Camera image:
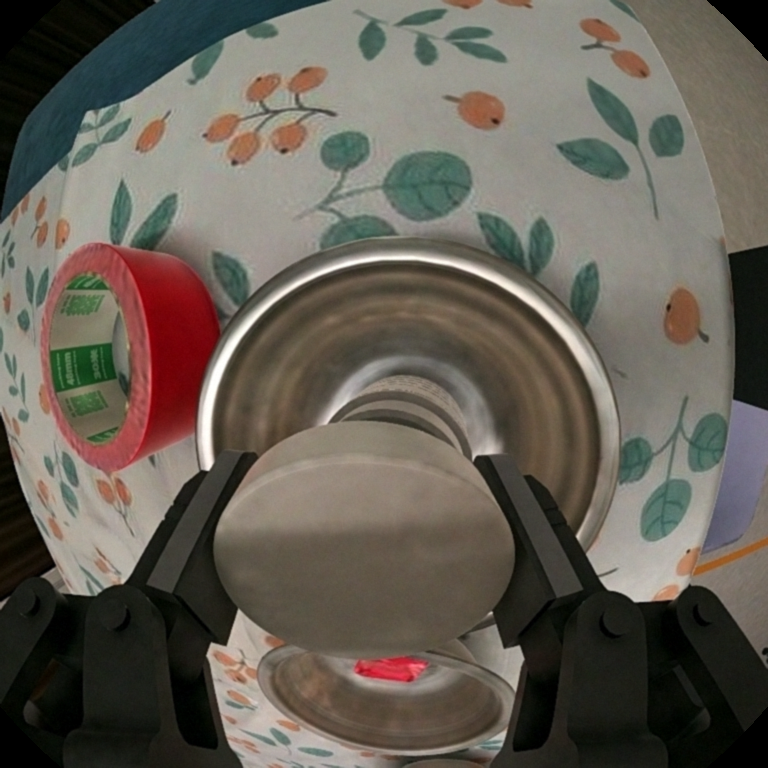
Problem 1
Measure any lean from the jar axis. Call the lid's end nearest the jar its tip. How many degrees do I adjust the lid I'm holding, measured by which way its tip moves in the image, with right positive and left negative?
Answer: 12.6°
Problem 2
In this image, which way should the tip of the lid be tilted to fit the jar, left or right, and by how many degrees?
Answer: Right, 12.6 degrees
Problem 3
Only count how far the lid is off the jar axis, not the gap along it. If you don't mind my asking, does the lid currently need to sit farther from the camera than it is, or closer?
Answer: farther
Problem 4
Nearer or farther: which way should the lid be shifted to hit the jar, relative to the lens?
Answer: Farther
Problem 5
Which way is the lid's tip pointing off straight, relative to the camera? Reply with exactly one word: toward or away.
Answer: toward
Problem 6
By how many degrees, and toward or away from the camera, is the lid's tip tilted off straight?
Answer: 2.7 degrees, toward the camera.
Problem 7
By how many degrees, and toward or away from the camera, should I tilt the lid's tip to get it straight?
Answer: 2.7 degrees, away from the camera.
